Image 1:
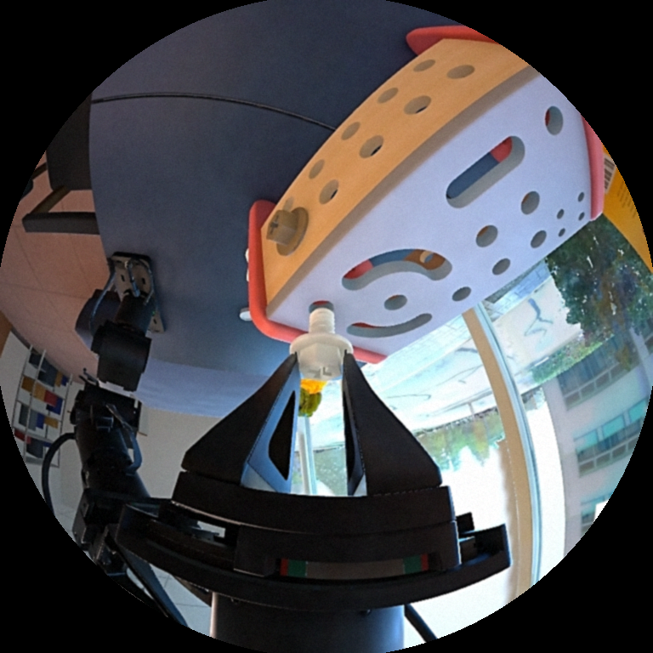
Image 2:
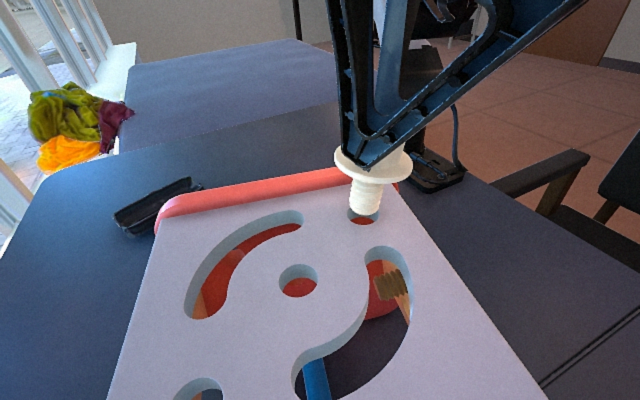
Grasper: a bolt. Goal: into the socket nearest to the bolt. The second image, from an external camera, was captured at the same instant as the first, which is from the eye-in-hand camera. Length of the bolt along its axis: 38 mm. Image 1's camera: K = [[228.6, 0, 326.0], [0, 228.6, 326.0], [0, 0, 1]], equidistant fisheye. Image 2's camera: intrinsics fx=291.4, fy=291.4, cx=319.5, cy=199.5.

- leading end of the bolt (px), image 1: (322, 313)
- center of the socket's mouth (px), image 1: (321, 308)
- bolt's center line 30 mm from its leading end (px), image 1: (321, 358)
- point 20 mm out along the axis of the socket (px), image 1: (324, 337)
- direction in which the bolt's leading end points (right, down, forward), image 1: [0.01, -0.79, 0.61]
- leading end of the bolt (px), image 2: (362, 208)
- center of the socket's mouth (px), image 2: (362, 213)
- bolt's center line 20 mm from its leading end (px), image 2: (370, 172)
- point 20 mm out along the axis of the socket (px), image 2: (363, 180)
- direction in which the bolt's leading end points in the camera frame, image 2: [-0.07, 0.79, 0.60]
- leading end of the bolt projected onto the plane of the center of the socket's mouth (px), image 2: (362, 214)
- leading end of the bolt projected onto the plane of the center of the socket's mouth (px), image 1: (322, 308)
